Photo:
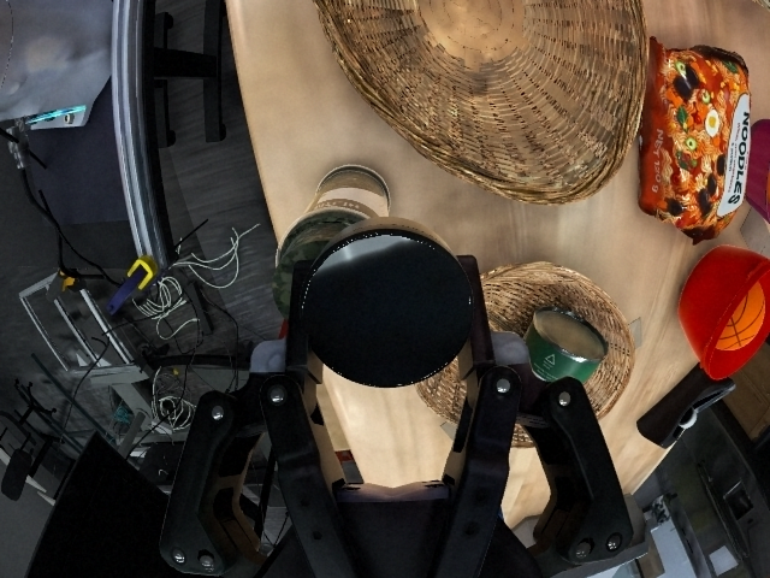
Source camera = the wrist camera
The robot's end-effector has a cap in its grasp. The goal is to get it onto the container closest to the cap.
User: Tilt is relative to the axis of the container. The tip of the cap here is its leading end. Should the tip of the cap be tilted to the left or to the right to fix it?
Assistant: The tip should be tilted to the left.
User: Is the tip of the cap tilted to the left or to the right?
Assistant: The tip is tilted to the right.
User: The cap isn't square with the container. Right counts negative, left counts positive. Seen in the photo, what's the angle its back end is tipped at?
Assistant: 3°
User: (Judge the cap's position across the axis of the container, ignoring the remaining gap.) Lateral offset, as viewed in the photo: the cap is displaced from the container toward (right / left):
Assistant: Right
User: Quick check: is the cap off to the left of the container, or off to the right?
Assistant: It's off to the right.
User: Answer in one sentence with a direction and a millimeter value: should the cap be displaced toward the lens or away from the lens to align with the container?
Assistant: It should be displaced 7.0 mm away from the lens.
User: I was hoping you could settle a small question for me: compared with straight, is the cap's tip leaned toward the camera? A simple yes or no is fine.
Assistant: No
